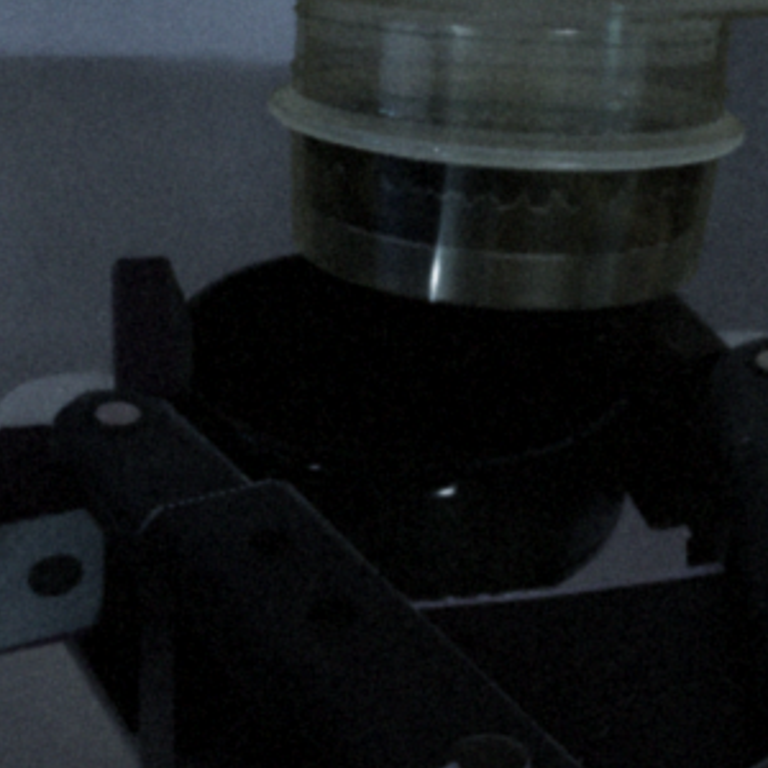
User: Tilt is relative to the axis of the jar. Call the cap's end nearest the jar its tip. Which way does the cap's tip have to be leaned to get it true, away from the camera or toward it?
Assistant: Away
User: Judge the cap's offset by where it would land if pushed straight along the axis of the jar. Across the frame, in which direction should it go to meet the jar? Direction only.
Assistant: right
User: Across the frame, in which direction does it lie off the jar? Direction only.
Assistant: left
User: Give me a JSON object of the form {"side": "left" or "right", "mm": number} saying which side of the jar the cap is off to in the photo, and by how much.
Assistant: {"side": "left", "mm": 9.4}
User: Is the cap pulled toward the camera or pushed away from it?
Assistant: pulled
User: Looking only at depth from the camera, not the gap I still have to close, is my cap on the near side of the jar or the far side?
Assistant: It's on the near side.
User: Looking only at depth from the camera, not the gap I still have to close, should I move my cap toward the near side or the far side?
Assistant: Toward the far side.
